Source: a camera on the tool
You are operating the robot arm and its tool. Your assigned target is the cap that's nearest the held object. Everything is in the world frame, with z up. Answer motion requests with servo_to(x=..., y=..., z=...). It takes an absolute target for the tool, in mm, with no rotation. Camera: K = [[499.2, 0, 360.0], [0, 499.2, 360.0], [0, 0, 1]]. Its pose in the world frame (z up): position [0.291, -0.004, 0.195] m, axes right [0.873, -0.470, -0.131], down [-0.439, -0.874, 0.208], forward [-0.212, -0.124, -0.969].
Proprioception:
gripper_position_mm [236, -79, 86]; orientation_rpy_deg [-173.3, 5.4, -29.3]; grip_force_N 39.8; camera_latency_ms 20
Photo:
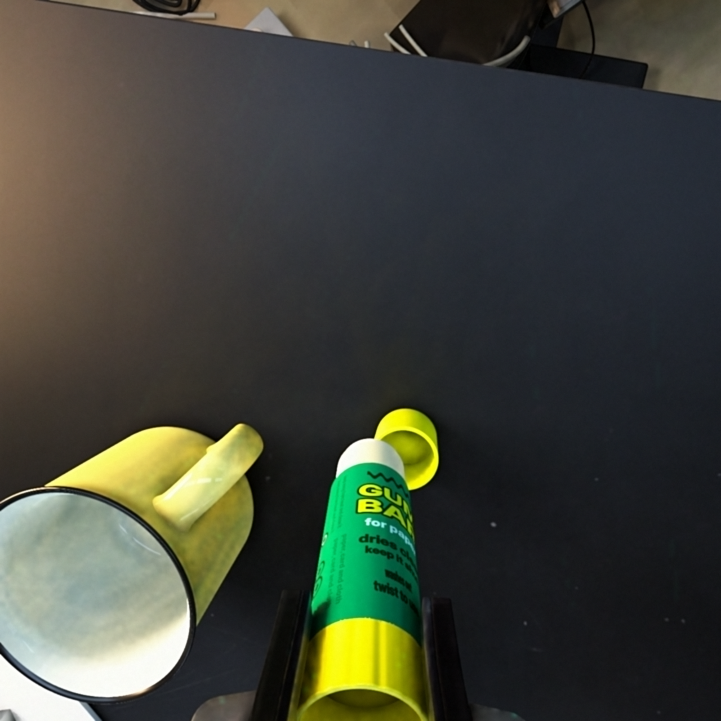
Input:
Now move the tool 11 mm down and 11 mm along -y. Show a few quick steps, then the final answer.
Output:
Now at [236, -79, 86]
Move by [0, -11, -11]
x: 236 + 0 = 236
y: -79 - 11 = -90
z: 86 - 11 = 75
Final answer: servo_to(x=236, y=-90, z=75)

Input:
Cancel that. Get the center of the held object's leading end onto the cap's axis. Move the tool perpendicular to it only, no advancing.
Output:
servo_to(x=245, y=-89, z=86)
